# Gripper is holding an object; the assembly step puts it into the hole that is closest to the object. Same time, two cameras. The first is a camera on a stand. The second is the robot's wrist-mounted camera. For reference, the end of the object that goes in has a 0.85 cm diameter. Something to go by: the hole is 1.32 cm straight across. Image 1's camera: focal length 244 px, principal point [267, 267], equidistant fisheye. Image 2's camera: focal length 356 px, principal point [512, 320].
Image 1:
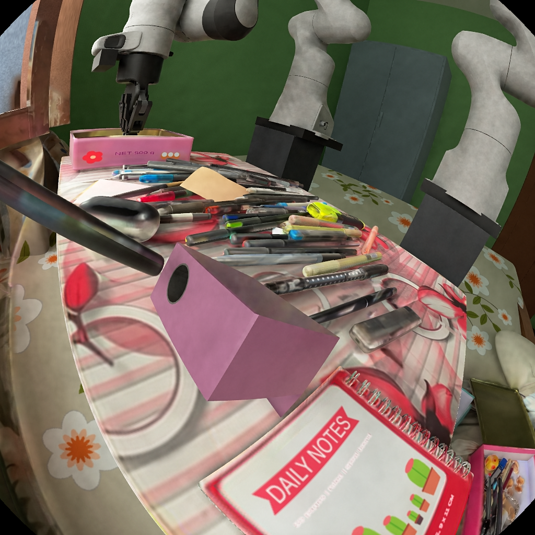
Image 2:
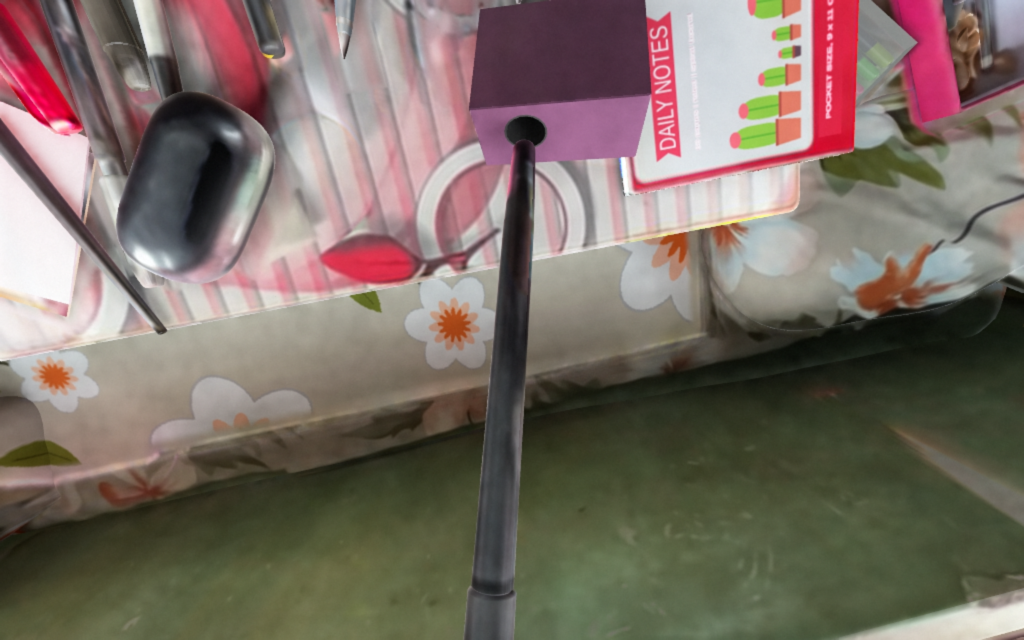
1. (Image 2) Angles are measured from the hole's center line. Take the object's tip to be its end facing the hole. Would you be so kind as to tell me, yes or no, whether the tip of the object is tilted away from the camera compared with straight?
Yes

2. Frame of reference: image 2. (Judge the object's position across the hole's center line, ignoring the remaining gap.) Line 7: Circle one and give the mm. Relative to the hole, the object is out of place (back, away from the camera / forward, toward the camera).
Forward, toward the camera, 3 mm

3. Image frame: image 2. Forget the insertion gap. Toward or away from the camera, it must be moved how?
Away from the camera

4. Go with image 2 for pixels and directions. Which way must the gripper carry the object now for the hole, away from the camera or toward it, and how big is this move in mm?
Away from the camera, 3 mm.
